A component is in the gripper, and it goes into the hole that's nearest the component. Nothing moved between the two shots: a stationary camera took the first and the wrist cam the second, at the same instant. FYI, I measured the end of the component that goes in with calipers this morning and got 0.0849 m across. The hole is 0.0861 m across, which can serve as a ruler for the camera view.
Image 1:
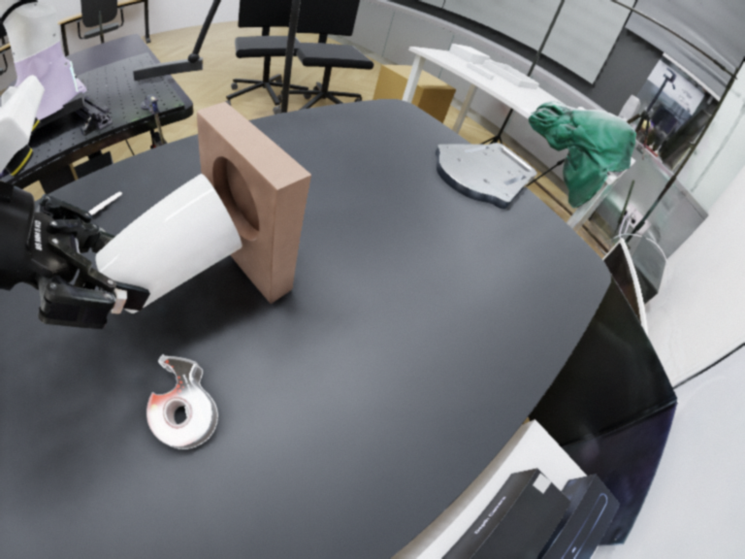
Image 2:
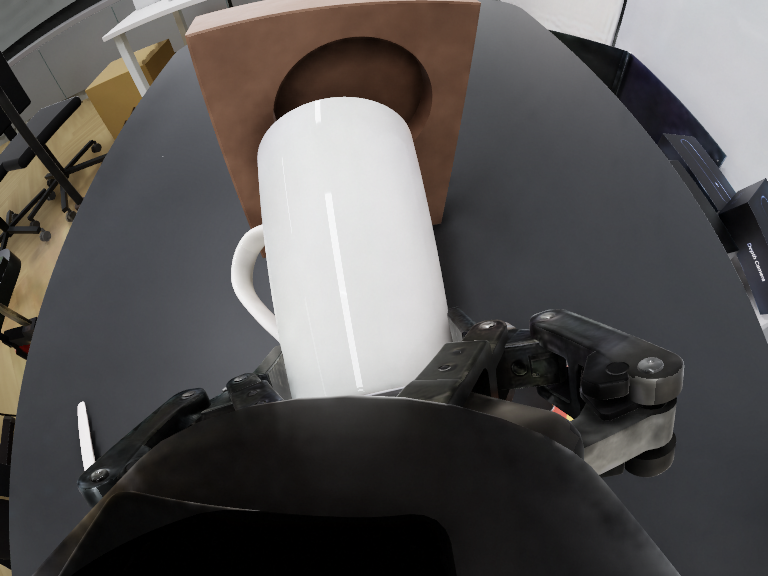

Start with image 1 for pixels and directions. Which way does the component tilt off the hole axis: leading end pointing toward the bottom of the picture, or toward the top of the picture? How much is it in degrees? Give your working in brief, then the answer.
Leading end at [220, 211]
50 mm back along its center line: [178, 238]
If it were straight, that would be at [176, 234]
The difference has a component of 4.1 px toward the bottom of the picture
At about 1.04 px/mm, that's 4.1 / 1.04 = 3.9 mm
Its back end leans asin(3.9 / 50) = 4° that way, so its leading end points toward the top of the picture
So: 4° up
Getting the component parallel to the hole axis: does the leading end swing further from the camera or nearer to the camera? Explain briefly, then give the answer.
If it were straight, the component would be seen about 73° from end-on
It's seen about 83° from end-on
Its back end leans 83 - 73 = 10° further from the camera, so its leading end points nearer to the camera
So: Further
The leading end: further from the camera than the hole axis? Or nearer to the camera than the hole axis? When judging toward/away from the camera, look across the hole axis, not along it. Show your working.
Image 1: leading end at [220, 211], hole at [233, 199]
Image 2: leading end at [335, 154], hole at [355, 111]
Let g be the gap along the axis, d the offset away from image 1's camera, and s the offset downward in image 1
s ≈ 4.1 mm
In image 1 it looks 16.4 mm out along the axis: 0.94 g + 0.35 d = 16.4
In image 2 it looks -18.7 mm across the axis (right is positive): -0.84 d + 0.54 s = -18.7
Solving: g = 8.2 mm, d = 24.9 mm
So: Further
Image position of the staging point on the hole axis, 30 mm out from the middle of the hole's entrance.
[206, 213]
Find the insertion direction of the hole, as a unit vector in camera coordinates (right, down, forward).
[0.66, -0.51, 0.56]
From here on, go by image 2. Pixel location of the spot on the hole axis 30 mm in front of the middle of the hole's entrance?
[367, 142]
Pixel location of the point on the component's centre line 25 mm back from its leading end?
[341, 190]
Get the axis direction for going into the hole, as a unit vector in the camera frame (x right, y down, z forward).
[-0.25, -0.83, 0.50]
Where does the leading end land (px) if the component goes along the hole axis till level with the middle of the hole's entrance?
[333, 146]
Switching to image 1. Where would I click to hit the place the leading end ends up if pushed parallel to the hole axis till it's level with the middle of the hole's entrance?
[227, 207]
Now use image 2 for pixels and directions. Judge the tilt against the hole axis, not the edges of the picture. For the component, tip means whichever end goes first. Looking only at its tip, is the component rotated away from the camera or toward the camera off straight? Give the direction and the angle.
Toward the camera, 10°
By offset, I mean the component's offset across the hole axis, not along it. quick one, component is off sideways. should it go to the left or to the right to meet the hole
to the right
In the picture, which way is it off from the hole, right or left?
left
